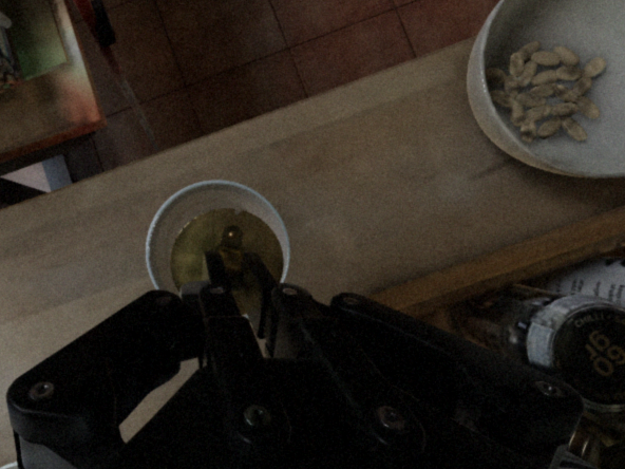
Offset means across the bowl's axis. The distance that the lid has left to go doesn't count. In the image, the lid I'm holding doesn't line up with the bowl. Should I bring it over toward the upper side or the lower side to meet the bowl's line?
upper
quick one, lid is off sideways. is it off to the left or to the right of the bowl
to the right
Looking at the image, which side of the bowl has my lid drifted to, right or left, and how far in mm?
Right, 3.9 mm
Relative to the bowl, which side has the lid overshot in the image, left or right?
Right
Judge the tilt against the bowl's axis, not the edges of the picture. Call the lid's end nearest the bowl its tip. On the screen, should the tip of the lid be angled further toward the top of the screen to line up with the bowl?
No
